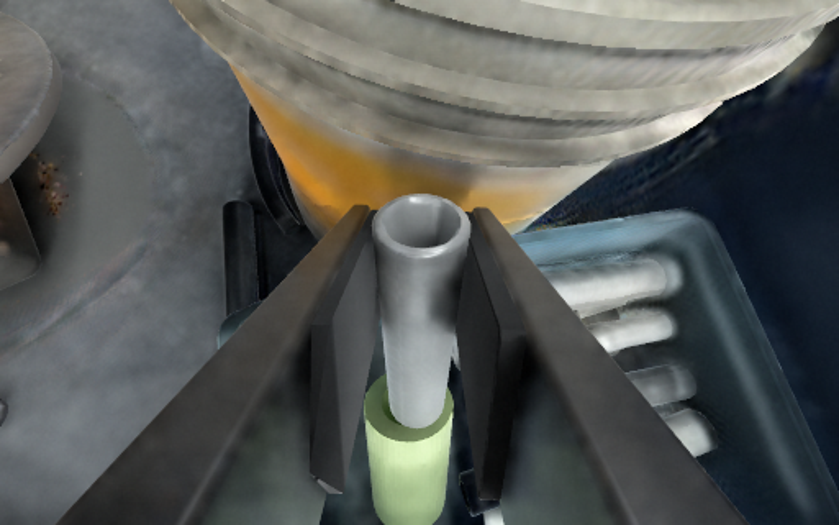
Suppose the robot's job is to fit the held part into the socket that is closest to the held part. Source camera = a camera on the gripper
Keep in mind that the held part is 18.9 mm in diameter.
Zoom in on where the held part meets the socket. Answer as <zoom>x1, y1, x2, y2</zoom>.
<zoom>290, 210, 580, 500</zoom>
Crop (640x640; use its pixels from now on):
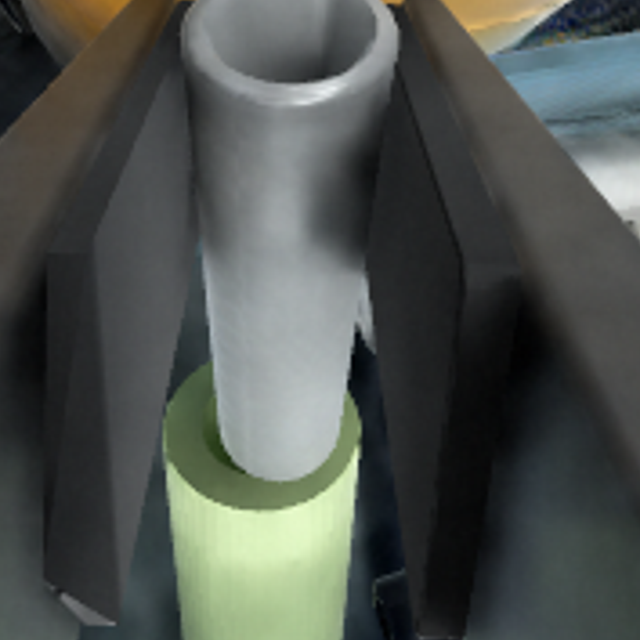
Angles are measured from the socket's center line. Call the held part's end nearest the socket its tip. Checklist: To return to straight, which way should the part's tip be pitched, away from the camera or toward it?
The tip should be pitched 15° toward the camera.
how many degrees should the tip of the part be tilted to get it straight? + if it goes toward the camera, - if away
+15°
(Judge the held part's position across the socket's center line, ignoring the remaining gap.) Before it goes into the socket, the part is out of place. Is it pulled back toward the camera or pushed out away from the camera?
Pulled back
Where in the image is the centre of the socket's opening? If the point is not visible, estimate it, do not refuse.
[261, 421]
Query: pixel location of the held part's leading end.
[279, 421]
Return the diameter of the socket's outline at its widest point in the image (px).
121 px
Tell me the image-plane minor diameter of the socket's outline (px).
101 px
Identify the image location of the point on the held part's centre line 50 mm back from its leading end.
[284, 234]
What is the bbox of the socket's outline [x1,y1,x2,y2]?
[201, 374, 322, 475]
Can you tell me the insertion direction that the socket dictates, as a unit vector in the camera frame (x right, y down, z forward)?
[-0.01, 0.86, 0.52]
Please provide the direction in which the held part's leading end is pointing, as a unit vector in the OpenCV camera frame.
[-0.02, 0.69, 0.72]
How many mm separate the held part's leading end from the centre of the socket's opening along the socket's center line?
5.2 mm
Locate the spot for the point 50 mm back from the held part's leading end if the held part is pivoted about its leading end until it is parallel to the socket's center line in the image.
[282, 158]
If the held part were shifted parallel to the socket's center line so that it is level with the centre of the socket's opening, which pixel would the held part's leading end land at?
[279, 442]
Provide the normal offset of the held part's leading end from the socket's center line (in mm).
5.0 mm
